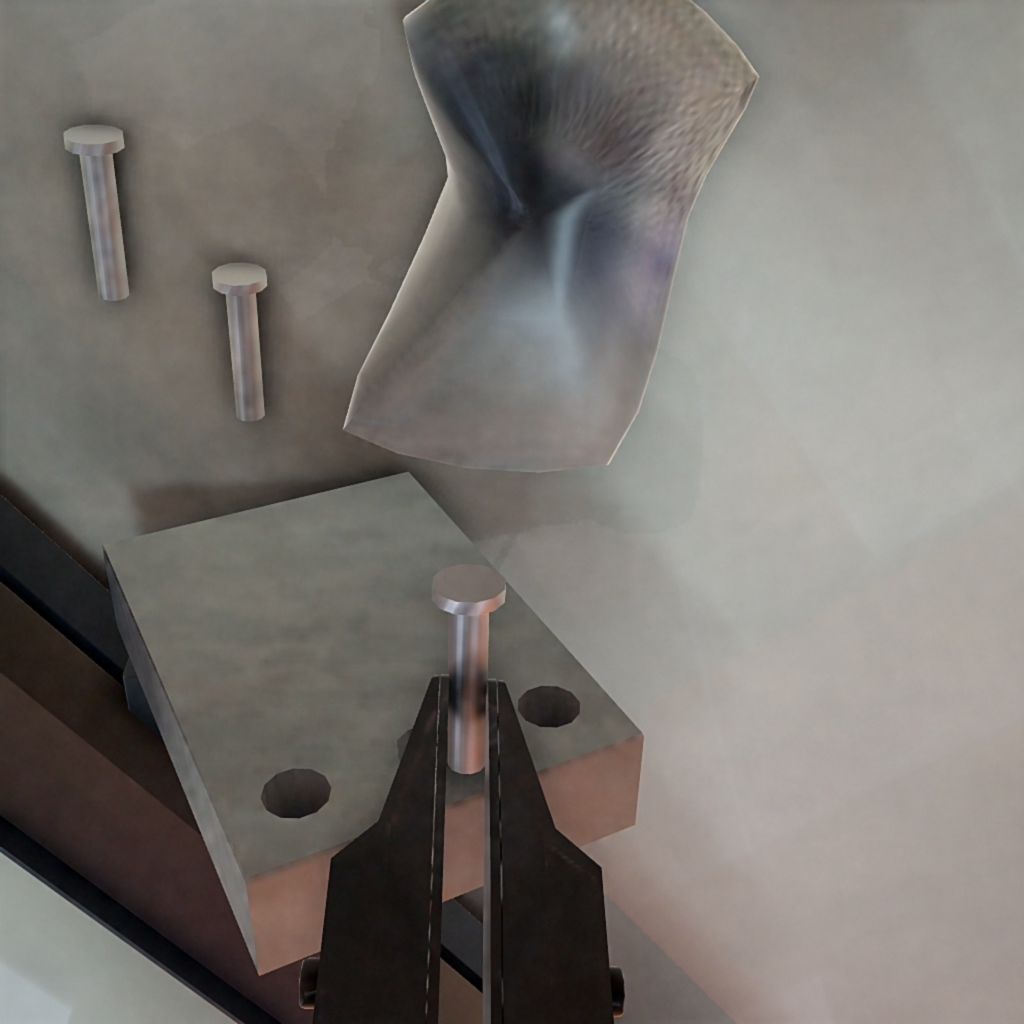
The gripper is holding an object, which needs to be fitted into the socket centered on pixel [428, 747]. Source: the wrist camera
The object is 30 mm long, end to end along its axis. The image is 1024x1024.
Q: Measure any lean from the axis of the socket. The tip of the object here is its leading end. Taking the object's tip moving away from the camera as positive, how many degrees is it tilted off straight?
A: -4°
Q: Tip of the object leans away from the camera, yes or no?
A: No
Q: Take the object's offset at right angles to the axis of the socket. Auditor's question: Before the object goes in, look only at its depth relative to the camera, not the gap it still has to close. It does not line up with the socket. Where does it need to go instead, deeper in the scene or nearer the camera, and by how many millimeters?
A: Deeper in the scene, 6 mm
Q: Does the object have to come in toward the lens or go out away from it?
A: out
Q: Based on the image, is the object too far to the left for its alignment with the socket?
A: No
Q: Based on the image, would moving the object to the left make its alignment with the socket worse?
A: No
